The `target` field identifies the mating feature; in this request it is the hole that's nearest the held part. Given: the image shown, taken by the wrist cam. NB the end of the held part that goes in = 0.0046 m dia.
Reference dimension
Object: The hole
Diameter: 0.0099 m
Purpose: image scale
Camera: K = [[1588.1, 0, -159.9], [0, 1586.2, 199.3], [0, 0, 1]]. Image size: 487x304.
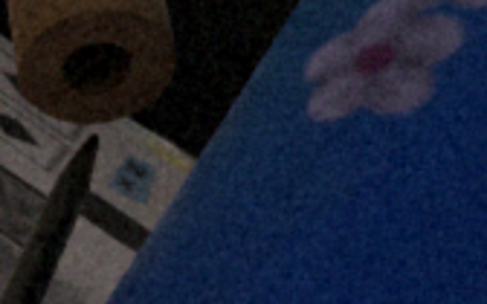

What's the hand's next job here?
Tilt the held part's rear end 14.3° right and 23.7° away from the camera, pivoting on its leading end. Move the held part 1.9 mm right and 5.5 mm toward the camera. Then push it straight in.
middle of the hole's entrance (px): (97, 69)
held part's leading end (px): (94, 136)
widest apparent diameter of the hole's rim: 73 px
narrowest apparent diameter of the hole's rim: 51 px
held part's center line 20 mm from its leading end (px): (65, 201)
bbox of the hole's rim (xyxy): [61, 42, 132, 94]
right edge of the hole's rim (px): (133, 62)
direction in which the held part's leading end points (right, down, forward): [0.32, -0.45, 0.84]
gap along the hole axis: 7.3 mm
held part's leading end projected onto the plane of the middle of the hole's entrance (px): (88, 99)
